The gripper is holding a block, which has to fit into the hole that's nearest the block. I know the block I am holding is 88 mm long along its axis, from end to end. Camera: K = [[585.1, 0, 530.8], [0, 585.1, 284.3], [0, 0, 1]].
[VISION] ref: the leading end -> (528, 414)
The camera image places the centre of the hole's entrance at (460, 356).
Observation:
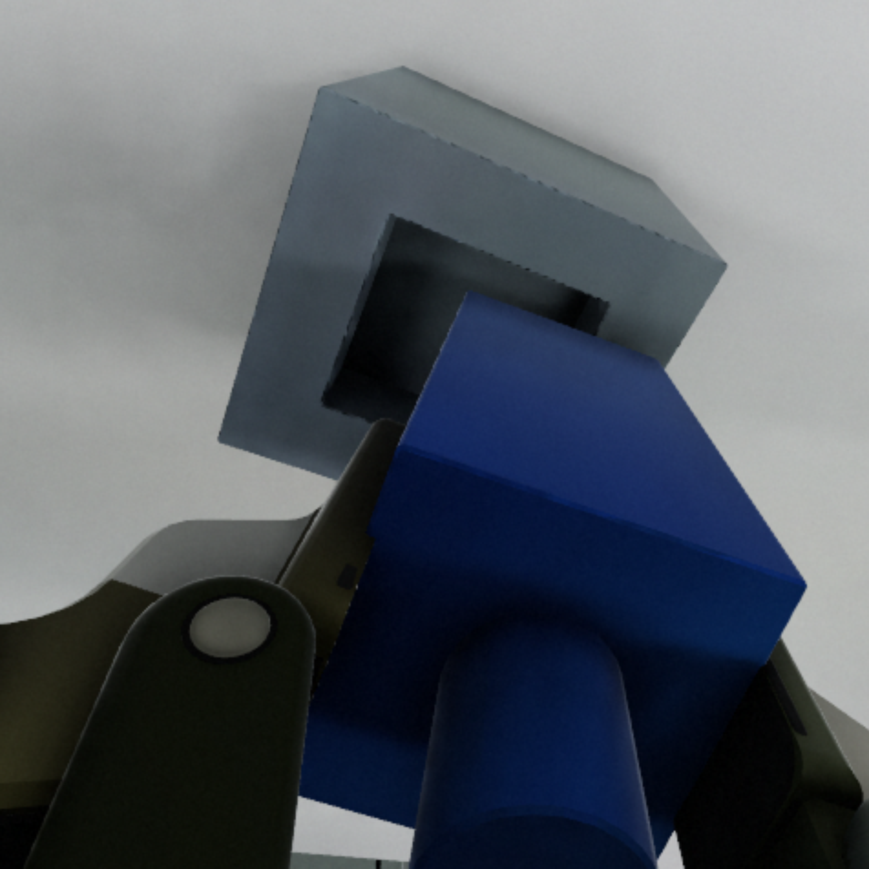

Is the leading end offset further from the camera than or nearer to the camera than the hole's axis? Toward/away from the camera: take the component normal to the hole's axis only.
Further
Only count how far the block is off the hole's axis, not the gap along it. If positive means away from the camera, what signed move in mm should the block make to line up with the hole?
-9 mm
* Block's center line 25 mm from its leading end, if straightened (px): (528, 495)
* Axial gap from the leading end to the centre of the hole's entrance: 7 mm
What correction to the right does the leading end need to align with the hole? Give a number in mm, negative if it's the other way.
-16
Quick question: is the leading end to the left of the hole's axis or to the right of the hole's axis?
Right
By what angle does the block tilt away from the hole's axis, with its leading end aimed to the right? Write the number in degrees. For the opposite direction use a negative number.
+1
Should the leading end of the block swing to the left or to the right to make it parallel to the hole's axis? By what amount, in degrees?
Left, 1°
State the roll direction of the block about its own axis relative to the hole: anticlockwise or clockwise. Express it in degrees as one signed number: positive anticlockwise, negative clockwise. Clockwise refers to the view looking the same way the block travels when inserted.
+3
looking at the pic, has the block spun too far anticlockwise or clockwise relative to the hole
anticlockwise
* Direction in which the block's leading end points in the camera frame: [-0.01, -0.21, 0.98]
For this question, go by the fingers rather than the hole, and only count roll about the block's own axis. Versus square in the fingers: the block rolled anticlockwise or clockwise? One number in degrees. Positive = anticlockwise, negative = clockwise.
+1
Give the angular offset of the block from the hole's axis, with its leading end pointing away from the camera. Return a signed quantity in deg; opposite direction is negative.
+11
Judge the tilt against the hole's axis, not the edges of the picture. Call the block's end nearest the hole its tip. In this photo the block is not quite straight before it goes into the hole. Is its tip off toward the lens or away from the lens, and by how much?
Away from the lens, 11°
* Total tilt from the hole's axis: 11°
